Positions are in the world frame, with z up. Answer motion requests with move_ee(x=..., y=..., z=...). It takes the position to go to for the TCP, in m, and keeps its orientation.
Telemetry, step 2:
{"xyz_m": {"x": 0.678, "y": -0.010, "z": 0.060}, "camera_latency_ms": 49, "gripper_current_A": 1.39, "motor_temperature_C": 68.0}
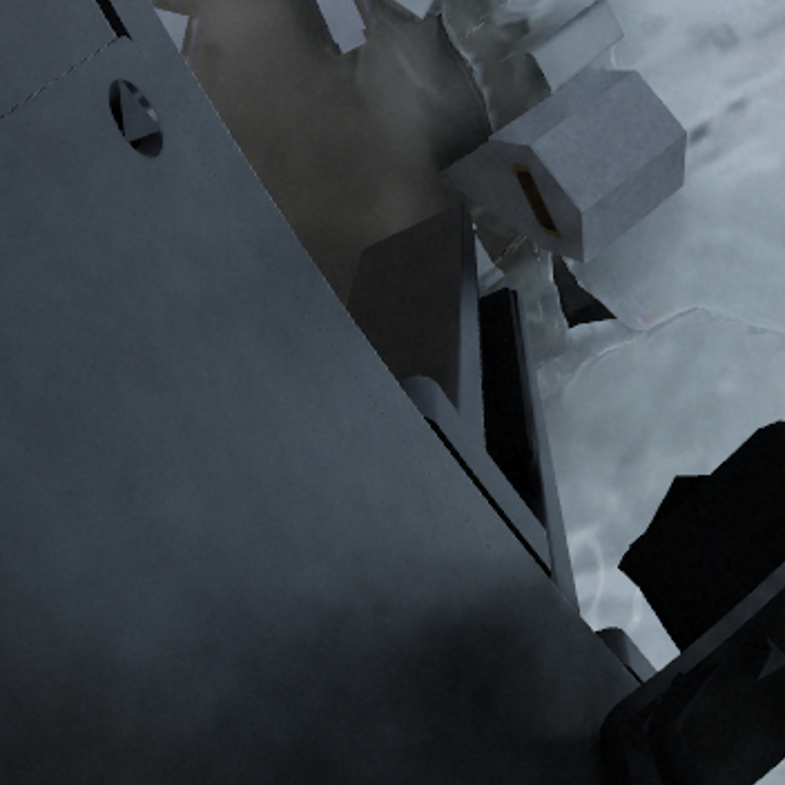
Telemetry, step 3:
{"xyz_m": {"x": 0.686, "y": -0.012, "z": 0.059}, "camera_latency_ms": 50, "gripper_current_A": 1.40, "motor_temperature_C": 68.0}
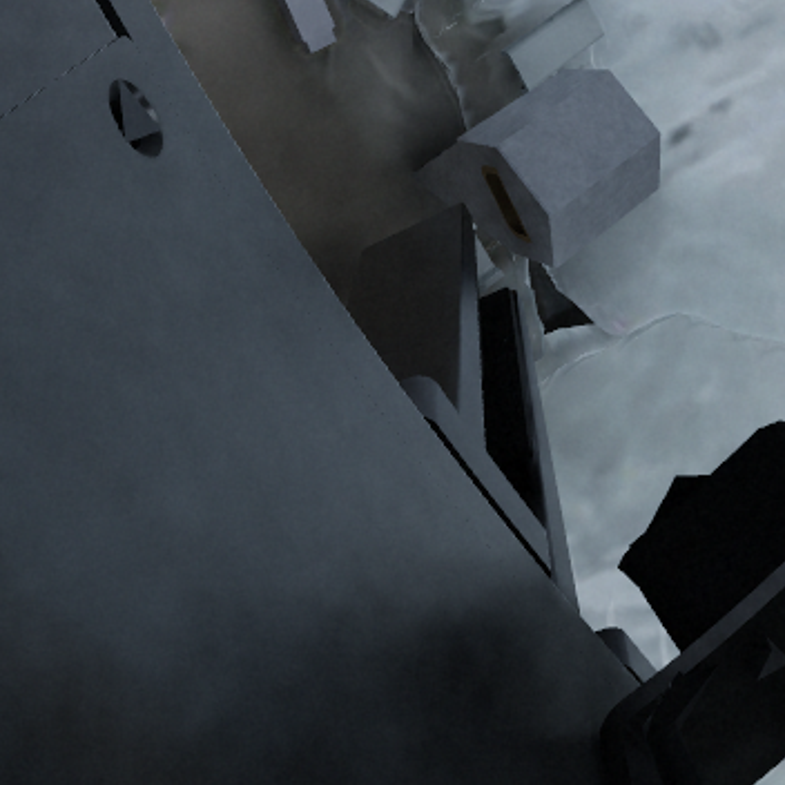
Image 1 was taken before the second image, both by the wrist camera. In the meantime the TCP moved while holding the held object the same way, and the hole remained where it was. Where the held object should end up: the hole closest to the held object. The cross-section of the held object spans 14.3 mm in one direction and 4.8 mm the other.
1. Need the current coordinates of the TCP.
{"x": 0.686, "y": -0.012, "z": 0.059}

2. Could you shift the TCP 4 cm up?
move_ee(x=0.686, y=-0.012, z=0.099)
